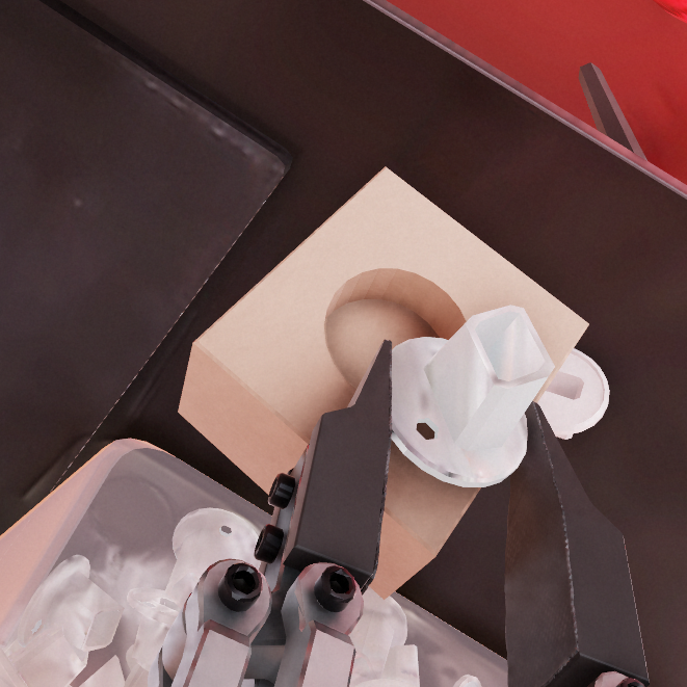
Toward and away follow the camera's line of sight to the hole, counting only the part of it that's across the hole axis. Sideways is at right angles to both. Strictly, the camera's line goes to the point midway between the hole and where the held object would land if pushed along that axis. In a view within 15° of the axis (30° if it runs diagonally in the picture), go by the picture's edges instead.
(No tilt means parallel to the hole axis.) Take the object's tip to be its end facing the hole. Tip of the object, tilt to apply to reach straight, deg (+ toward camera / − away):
-14.5°
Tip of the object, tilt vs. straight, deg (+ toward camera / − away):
14.5°
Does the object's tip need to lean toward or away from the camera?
It needs to lean away from the camera.
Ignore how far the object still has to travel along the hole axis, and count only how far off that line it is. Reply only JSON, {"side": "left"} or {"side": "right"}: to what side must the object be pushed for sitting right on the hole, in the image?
{"side": "left"}
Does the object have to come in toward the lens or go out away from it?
out
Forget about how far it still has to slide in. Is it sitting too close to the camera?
Yes
